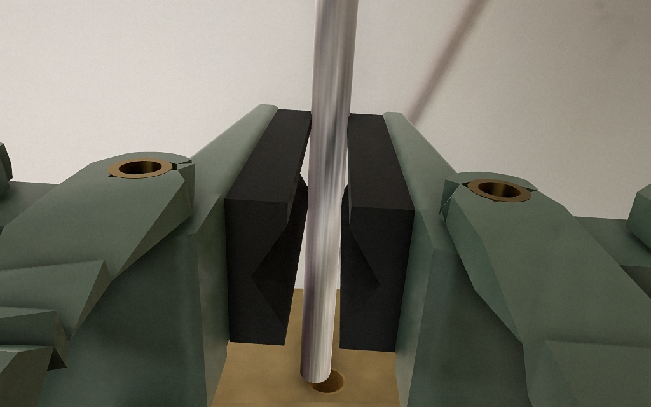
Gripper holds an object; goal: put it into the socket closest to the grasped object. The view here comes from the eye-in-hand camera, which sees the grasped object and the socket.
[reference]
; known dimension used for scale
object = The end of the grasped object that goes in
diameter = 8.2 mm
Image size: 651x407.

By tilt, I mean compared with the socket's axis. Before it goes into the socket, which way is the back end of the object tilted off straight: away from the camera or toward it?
The back end is tilted 5° toward the camera.
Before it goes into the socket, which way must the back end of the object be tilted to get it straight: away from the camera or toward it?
The back end must be tilted 5° away from the camera.
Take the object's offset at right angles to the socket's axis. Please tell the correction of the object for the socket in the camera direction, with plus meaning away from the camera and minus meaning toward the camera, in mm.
-1.7 mm
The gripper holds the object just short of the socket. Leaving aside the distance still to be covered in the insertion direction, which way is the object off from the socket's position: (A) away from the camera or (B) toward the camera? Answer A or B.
A
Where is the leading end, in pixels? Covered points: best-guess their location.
(315, 372)
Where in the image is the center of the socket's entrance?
(326, 380)
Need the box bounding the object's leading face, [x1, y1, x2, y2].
[300, 361, 330, 384]
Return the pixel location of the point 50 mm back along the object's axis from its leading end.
(324, 204)
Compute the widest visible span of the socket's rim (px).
35 px
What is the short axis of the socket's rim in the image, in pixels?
24 px
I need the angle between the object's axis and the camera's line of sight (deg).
46 degrees
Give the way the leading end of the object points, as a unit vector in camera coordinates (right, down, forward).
[-0.05, 0.91, 0.40]
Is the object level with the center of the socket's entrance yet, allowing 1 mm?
yes
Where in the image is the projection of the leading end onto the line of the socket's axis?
(326, 377)
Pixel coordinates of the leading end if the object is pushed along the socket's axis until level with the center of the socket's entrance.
(314, 375)
